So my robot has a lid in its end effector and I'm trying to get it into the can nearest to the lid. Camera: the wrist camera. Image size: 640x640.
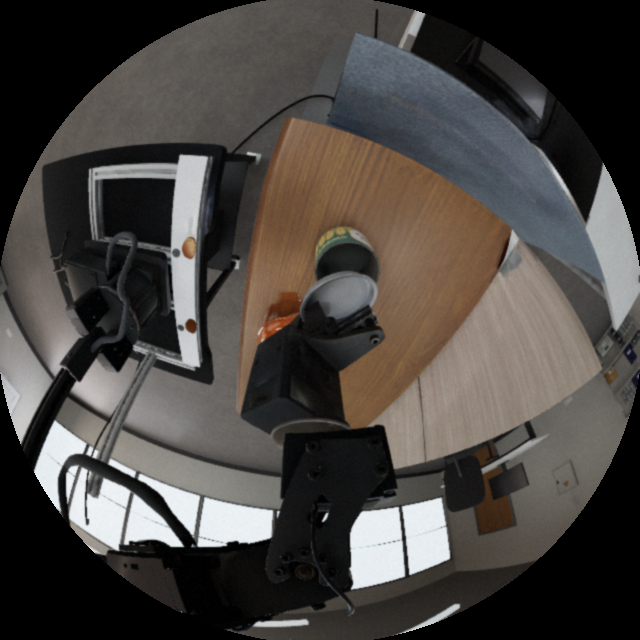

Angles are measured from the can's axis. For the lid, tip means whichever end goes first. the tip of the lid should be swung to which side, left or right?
right

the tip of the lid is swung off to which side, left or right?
left

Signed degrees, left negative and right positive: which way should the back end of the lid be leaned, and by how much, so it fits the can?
-13°

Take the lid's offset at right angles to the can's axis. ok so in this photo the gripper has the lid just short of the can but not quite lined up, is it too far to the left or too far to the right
too far to the left

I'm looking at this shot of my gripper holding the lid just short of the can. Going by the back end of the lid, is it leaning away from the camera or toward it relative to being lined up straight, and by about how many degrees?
Away from the camera, 19°

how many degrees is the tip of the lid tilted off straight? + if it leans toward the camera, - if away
+19°
